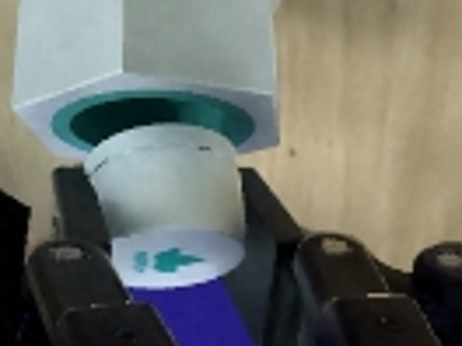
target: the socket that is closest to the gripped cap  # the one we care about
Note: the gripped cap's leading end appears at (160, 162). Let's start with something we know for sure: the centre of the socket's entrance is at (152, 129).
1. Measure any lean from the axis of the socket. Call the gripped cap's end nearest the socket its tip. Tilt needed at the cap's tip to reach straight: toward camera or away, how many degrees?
Toward, 11°
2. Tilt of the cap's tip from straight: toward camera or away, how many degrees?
Away, 11°
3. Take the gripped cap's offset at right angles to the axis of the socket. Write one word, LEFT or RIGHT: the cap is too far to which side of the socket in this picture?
RIGHT
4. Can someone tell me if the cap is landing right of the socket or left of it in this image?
It's landing right of it.
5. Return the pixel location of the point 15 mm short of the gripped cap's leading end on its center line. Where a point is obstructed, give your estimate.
(166, 233)
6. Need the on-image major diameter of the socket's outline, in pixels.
166
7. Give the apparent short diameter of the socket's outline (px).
58
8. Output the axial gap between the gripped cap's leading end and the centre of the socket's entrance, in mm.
8.0
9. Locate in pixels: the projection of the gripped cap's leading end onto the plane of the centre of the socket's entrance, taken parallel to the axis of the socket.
(161, 124)
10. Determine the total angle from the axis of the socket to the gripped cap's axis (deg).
12
